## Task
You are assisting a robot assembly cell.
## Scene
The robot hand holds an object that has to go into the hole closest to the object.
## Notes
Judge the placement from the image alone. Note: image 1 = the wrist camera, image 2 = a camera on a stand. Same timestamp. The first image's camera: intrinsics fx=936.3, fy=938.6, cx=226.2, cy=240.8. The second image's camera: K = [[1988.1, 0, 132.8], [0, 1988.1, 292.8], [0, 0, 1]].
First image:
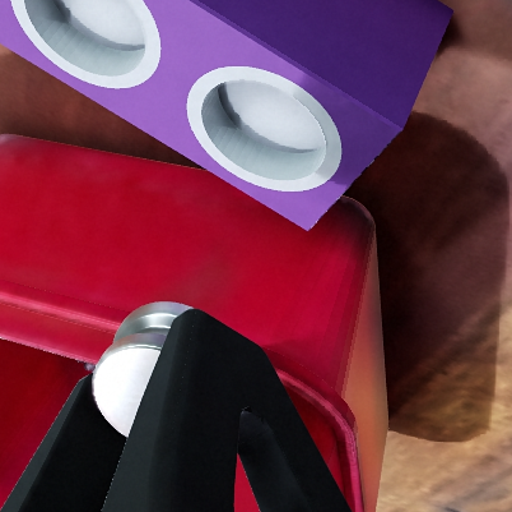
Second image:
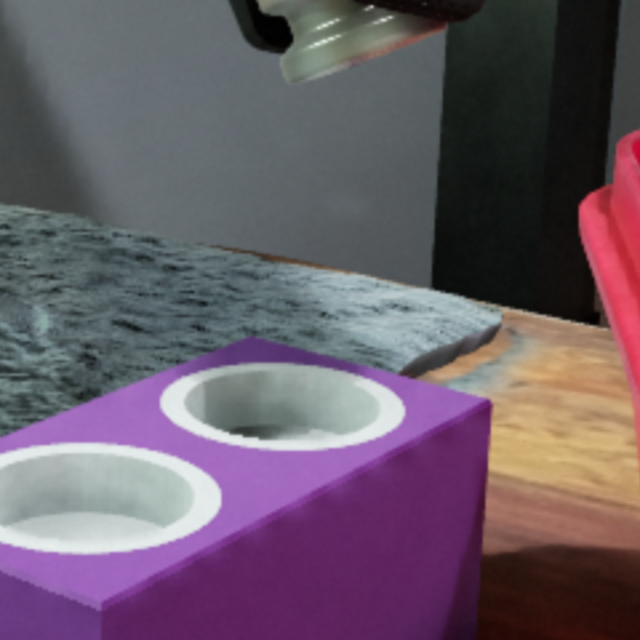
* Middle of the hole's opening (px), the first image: (262, 132)
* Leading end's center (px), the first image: (175, 352)
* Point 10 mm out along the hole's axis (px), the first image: (237, 177)
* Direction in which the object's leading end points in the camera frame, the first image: [0.23, -0.46, 0.86]
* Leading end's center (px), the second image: (367, 57)
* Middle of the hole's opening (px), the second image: (282, 404)
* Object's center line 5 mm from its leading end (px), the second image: (350, 10)
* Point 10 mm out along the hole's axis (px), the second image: (285, 314)
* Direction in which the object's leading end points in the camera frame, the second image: [0.34, 0.94, 0.04]
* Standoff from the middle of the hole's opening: 37.2 mm
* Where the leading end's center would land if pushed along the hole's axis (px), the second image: (350, 405)
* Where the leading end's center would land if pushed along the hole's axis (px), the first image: (273, 166)
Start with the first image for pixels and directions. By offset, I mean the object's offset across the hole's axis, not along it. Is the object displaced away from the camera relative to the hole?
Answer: Yes
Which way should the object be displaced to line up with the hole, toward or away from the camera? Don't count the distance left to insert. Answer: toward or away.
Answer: toward
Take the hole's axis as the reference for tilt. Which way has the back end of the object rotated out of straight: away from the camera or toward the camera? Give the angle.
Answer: Toward the camera, 25°
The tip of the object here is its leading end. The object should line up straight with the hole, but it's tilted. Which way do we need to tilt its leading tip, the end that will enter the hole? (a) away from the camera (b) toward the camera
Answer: b
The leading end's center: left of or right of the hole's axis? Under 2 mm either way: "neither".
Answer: Right
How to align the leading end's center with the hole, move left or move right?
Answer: Left
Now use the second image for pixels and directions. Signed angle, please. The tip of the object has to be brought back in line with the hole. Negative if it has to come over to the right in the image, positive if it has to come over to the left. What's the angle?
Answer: 22°
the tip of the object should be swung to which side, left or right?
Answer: left
